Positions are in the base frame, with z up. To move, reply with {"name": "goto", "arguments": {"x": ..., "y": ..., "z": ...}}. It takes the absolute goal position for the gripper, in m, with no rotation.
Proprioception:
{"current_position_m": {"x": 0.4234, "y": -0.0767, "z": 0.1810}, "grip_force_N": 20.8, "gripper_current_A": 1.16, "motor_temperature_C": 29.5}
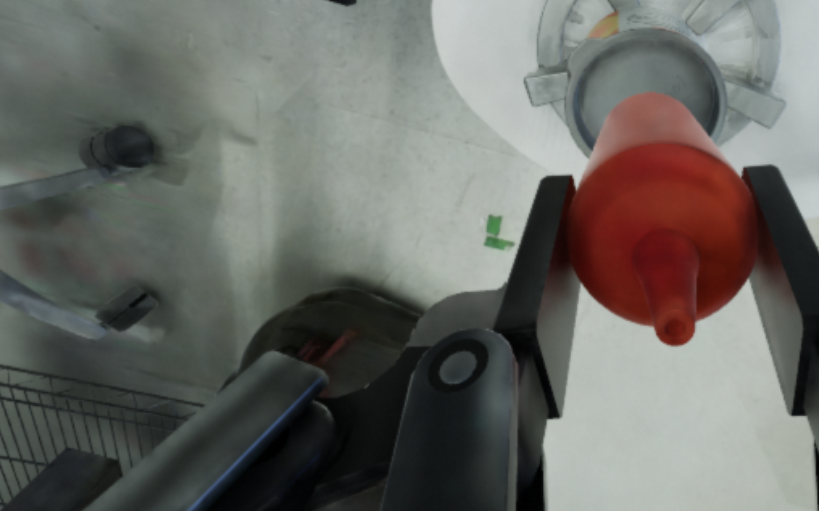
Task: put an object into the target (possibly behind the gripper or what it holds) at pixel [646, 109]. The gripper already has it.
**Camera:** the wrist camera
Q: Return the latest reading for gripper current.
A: 1.16 A
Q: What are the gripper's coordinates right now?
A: {"x": 0.4234, "y": -0.0767, "z": 0.1810}
